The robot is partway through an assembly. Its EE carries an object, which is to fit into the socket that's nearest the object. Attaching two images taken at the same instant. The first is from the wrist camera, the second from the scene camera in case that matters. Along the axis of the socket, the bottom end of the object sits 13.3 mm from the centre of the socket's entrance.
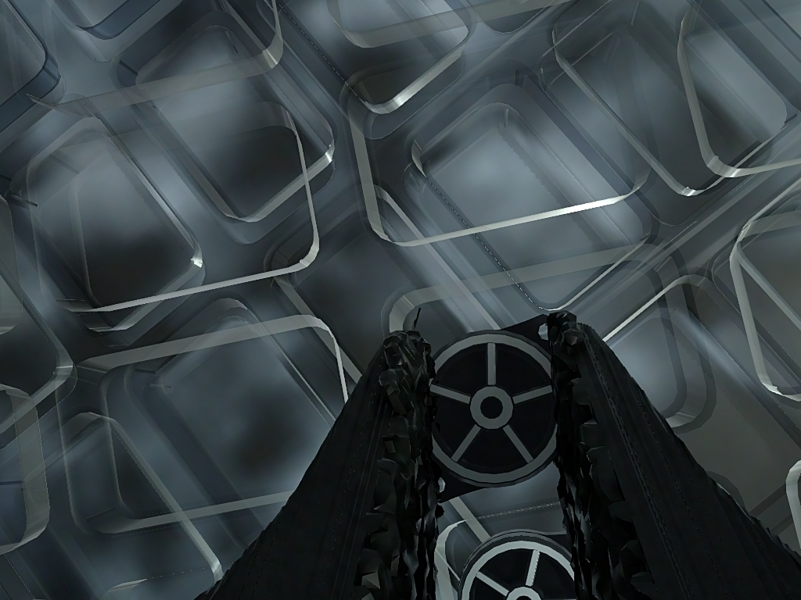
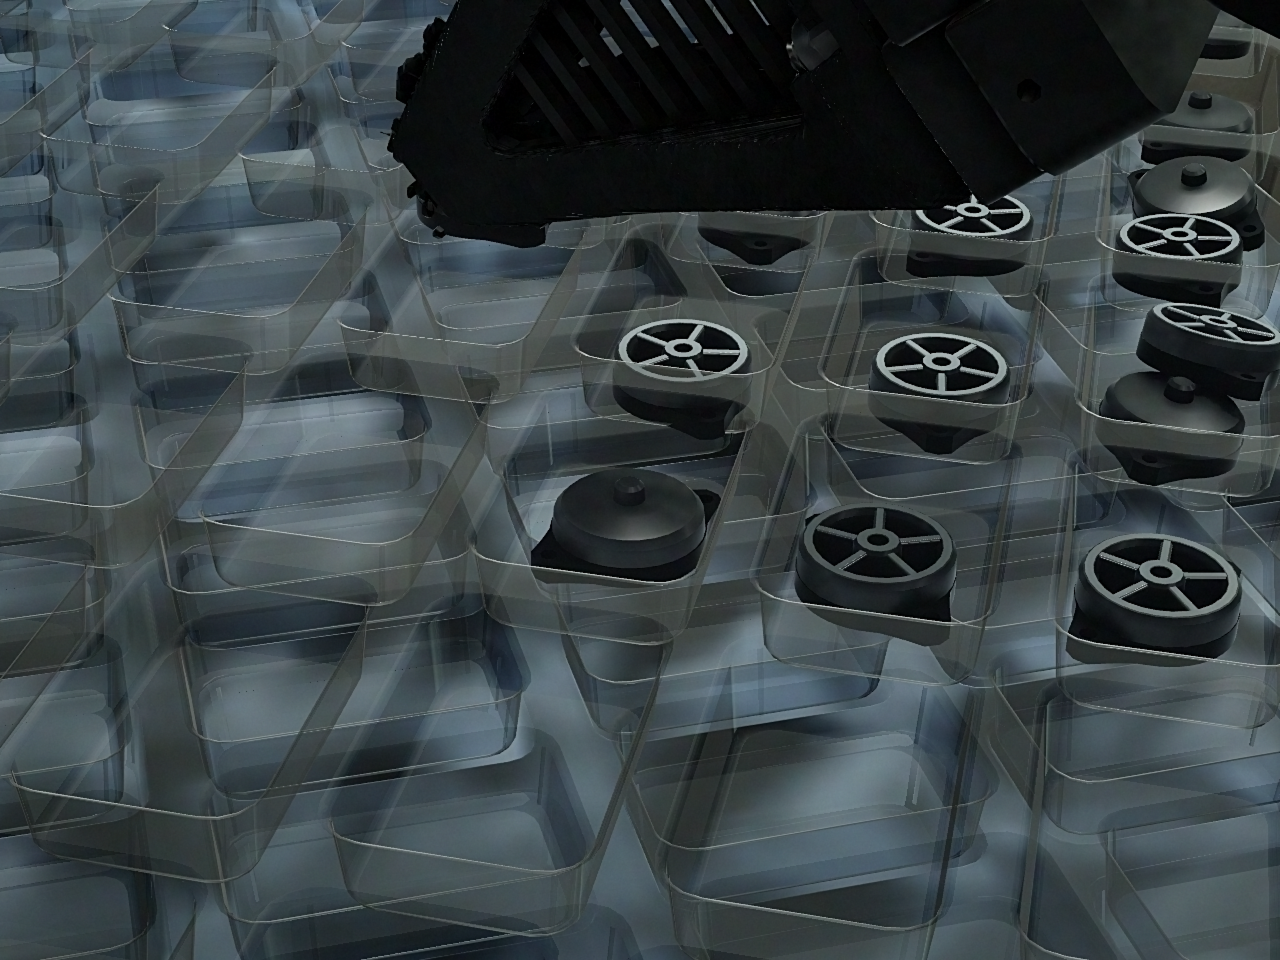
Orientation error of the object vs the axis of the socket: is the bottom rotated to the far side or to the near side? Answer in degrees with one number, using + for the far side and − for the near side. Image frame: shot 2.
0
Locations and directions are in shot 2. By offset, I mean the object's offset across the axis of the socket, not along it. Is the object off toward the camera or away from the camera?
toward the camera
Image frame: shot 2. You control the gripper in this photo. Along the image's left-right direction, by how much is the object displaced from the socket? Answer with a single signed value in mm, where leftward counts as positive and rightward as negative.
-3.2 mm
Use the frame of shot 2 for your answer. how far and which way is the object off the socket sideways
3.2 mm right
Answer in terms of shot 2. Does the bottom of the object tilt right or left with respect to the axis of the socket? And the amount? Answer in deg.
0°
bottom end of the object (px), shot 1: (492, 408)
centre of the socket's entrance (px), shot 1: (543, 355)
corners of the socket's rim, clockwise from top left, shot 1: (379, 294), (672, 232), (718, 420), (415, 478)
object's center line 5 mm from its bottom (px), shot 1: (491, 407)
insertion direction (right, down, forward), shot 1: [0.12, 0.12, 0.99]
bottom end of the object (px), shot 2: (488, 209)
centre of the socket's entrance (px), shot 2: (466, 268)
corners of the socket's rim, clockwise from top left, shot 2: (419, 198), (592, 216), (518, 346), (326, 324)
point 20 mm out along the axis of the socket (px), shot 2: (462, 135)
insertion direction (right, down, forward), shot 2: [-0.01, 0.86, 0.52]
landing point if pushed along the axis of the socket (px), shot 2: (490, 298)
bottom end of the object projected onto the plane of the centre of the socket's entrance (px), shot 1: (493, 408)
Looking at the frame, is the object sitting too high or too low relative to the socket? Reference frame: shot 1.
Too low
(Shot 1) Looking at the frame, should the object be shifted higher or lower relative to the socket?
Higher
